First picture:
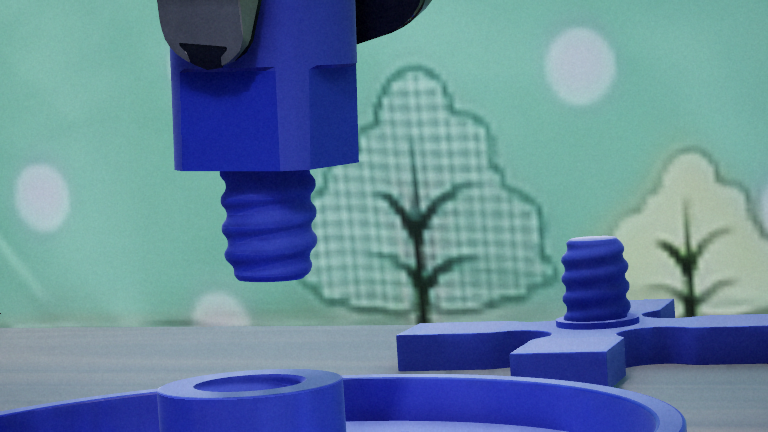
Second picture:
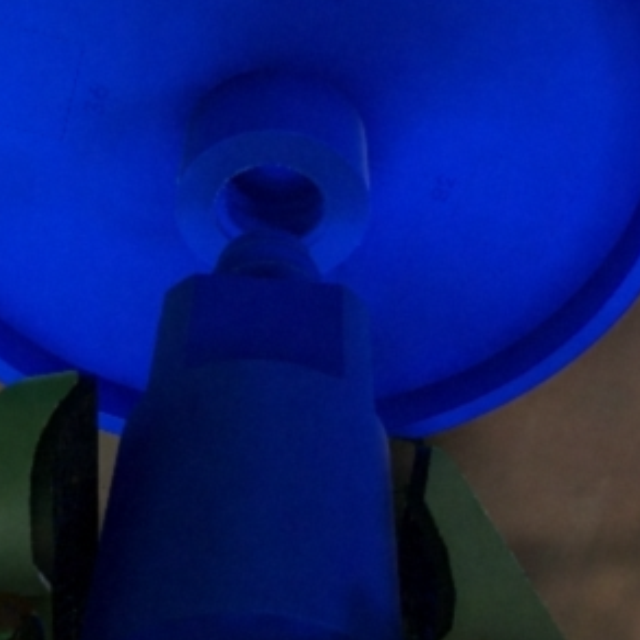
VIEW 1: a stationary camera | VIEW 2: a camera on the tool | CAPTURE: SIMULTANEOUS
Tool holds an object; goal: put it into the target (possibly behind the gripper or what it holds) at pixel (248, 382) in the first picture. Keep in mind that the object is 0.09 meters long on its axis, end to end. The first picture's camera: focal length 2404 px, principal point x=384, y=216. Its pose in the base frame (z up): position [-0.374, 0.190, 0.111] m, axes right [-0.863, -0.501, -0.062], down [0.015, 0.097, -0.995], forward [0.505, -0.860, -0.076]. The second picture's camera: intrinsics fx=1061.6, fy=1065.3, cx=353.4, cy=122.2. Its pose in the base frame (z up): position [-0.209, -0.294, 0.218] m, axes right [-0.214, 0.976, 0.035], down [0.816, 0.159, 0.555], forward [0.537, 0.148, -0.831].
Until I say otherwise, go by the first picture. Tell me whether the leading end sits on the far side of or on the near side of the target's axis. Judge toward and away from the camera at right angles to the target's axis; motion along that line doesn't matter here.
near side
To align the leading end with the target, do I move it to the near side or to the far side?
far side
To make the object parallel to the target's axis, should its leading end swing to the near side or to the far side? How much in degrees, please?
0°
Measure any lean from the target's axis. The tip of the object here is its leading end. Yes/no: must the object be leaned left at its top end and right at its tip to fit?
yes
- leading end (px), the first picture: x=272, y=278
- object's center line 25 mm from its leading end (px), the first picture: x=268, y=171
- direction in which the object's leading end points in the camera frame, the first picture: [0.03, 1.00, 0.08]
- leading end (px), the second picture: x=267, y=258
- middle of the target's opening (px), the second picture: x=272, y=212
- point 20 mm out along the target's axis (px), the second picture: x=269, y=273
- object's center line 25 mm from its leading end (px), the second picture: x=262, y=348
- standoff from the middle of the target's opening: 24.3 mm
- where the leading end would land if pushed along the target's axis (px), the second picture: x=271, y=184
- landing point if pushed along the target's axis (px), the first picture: x=279, y=382
